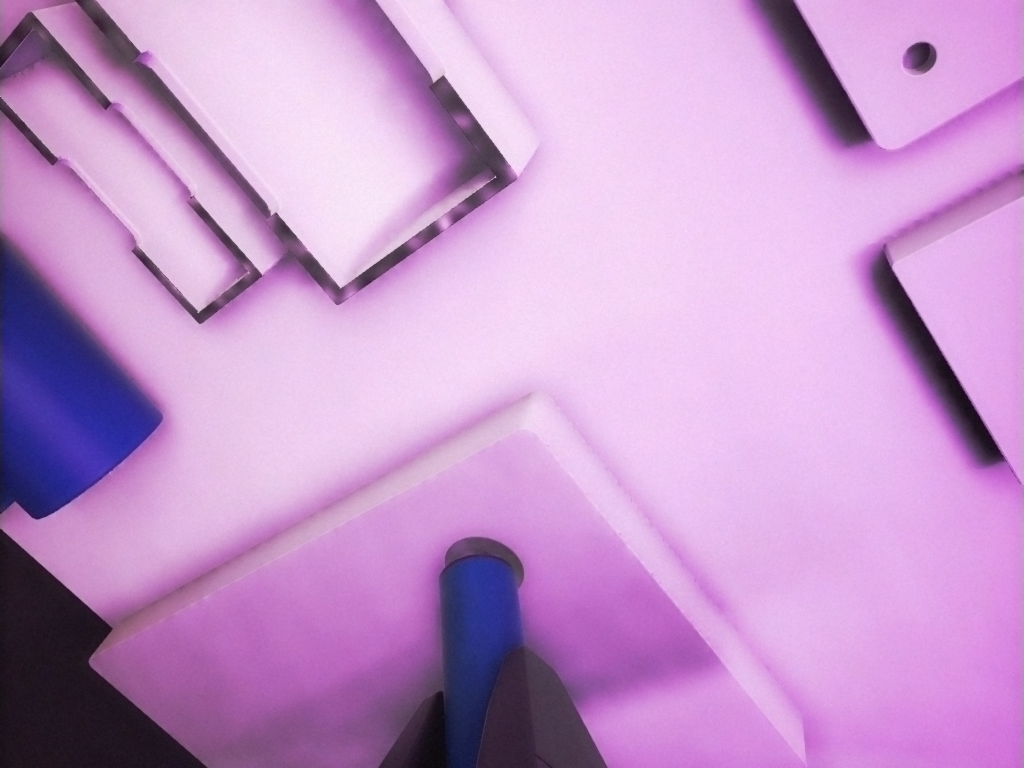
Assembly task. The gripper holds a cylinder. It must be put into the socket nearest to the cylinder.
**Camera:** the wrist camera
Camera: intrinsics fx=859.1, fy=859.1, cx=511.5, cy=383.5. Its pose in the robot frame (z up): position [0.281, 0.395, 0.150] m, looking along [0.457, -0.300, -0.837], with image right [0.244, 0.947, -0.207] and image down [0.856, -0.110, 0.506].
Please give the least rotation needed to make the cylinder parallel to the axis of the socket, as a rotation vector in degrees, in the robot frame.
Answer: [16, -11, 0]

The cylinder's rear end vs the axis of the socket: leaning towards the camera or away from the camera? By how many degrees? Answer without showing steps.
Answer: 2° away

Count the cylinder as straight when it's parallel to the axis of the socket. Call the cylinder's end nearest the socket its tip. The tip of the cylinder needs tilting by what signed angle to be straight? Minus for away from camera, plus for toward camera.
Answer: -2°

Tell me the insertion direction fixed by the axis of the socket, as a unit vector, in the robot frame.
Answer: [0.00, 0.00, -1.00]

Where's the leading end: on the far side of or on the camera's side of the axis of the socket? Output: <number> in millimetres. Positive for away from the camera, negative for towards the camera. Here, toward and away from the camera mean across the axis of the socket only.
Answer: -3

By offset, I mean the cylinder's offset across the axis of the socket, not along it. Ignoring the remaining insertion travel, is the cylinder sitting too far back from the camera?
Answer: No.

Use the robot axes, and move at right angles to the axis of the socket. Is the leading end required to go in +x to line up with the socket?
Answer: Yes

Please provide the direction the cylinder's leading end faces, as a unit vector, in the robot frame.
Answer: [-0.19, -0.27, -0.95]
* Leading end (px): (477, 578)
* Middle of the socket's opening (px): (483, 568)
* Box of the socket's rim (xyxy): [444, 537, 523, 598]
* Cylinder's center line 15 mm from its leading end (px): (482, 641)
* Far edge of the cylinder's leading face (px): (468, 602)
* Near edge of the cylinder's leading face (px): (486, 552)
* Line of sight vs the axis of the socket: 45°
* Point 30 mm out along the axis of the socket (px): (444, 683)
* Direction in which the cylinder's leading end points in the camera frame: [-0.10, -0.61, 0.79]
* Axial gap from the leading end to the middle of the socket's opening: 6 mm
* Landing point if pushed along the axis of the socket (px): (484, 558)
